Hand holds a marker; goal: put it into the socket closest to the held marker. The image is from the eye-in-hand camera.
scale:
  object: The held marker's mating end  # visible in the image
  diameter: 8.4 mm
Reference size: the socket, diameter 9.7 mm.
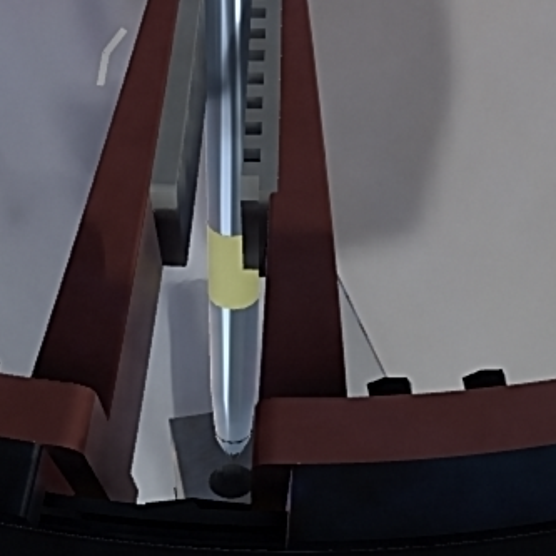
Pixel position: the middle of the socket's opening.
[231, 481]

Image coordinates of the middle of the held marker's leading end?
[233, 456]

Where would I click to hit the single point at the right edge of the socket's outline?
[255, 480]

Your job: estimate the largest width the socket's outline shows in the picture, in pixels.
47

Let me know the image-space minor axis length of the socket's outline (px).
35

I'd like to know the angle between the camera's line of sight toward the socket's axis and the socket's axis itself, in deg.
31

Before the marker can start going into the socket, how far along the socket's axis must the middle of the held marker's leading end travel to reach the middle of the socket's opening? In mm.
11.0 mm

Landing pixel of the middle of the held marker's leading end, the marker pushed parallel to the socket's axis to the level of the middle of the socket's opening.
[233, 481]

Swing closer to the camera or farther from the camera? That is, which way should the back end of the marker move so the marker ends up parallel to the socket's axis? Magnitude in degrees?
3° closer

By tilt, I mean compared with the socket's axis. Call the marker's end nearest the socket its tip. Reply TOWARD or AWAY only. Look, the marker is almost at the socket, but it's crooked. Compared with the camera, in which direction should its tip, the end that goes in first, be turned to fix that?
AWAY

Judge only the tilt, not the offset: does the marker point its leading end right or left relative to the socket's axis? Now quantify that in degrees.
1° left

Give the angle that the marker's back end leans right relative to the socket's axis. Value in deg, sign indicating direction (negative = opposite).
1
